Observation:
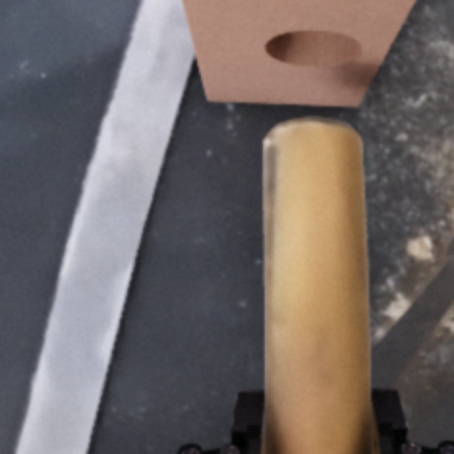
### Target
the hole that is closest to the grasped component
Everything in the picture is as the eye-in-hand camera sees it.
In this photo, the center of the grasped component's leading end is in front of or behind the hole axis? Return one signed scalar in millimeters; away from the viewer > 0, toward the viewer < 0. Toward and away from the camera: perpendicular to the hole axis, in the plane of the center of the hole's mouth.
-0.1

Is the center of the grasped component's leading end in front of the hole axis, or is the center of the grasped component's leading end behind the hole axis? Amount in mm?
0.1 mm in front

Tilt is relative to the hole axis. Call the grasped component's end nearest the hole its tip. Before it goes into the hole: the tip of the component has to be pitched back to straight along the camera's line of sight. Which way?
Toward the lens

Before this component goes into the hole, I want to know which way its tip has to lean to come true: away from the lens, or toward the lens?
Toward the lens

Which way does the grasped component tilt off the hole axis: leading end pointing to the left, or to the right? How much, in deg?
1° left
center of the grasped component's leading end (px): (312, 131)
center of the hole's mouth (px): (313, 49)
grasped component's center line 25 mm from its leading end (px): (313, 205)
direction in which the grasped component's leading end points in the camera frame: [-0.01, -0.94, 0.34]
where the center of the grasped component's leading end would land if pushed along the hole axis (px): (314, 49)
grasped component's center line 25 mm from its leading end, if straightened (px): (311, 207)
